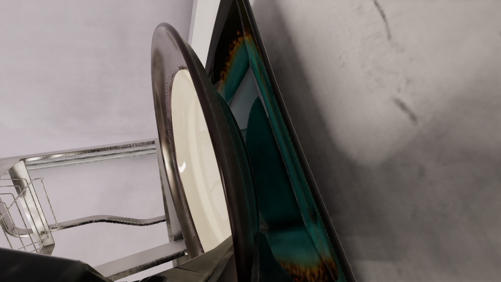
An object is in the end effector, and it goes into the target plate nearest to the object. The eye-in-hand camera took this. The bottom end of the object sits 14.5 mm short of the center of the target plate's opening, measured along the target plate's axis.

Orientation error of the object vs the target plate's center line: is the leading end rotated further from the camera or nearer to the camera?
Further
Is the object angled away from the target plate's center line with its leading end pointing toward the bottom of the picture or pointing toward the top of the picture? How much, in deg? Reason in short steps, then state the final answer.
Leading end at (216, 172)
30 mm back along its center line: (181, 181)
If it were straight, that would be at (180, 178)
The difference has a component of 2.4 px toward the bottom of the picture
At about 1.24 px/mm, that's 2.4 / 1.24 = 1.9 mm
Its rear end leans asin(1.9 / 30) = 4° that way, so its leading end points toward the top of the picture
Answer: 4 degrees up
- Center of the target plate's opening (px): (232, 170)
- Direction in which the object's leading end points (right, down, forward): [0.87, -0.18, 0.45]
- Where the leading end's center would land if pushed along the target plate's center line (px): (231, 169)
